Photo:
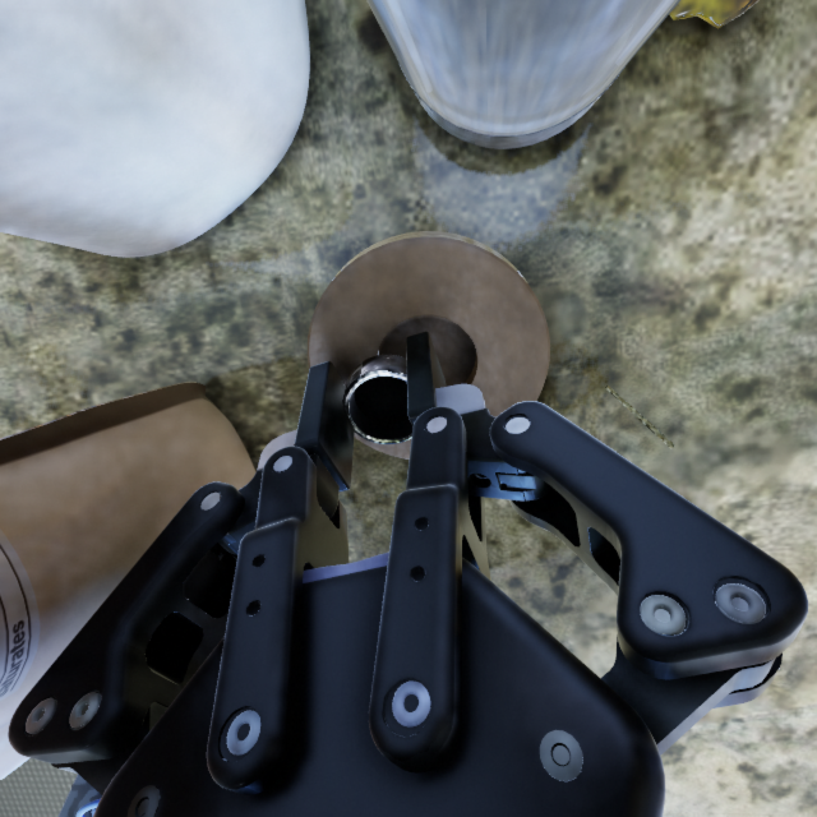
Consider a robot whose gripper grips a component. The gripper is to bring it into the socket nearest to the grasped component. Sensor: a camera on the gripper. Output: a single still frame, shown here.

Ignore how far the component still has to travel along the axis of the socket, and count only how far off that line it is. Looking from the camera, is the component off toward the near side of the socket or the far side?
Far side

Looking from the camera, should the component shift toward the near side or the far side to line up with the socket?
Near side
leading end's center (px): (388, 391)
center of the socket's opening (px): (427, 364)
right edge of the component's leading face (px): (429, 395)
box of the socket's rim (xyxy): [377, 315, 477, 407]
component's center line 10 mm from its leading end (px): (386, 407)
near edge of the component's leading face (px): (391, 354)
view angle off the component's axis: 30°
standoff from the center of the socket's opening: 2.7 mm
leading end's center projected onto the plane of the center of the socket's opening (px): (388, 388)
